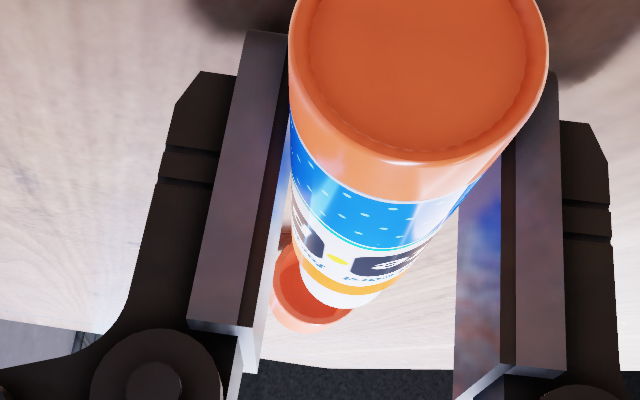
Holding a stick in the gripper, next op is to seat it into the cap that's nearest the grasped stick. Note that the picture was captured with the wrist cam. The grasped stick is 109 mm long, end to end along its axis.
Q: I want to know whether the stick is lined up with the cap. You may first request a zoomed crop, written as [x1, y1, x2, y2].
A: [210, 130, 480, 400]
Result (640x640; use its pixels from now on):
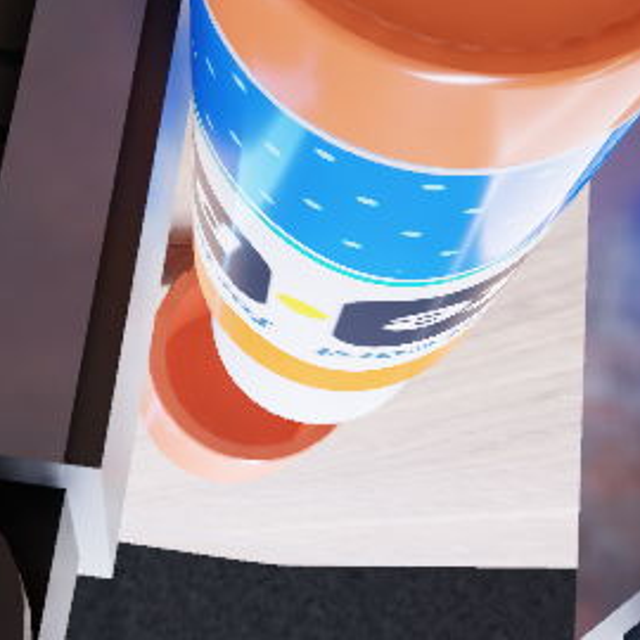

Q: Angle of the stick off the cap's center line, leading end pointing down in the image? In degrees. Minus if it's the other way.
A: 2

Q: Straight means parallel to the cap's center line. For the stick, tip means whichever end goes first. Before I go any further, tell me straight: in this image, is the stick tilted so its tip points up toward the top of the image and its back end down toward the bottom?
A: No

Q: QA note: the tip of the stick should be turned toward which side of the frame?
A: Left

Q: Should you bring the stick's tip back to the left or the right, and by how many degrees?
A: The left, 4°

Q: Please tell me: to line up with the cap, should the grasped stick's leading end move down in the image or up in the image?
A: Up

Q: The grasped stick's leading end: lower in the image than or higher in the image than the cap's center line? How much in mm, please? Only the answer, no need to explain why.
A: 1.4 mm lower

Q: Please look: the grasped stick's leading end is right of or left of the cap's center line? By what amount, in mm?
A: 2.3 mm right

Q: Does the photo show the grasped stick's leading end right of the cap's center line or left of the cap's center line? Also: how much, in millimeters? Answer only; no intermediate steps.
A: 2.3 mm right

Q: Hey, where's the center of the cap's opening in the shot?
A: [257, 352]

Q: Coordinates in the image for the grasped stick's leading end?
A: [319, 316]

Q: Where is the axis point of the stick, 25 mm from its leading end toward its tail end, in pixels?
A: [338, 260]

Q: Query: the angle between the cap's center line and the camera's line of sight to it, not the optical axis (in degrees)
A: 10

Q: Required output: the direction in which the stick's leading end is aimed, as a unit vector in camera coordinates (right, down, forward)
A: [-0.03, 0.26, 0.96]

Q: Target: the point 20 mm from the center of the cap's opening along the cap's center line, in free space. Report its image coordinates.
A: [277, 326]

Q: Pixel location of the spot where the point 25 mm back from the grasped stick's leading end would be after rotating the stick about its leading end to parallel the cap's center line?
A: [361, 268]

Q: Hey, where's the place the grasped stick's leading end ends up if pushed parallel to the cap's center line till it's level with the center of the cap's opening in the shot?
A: [277, 365]
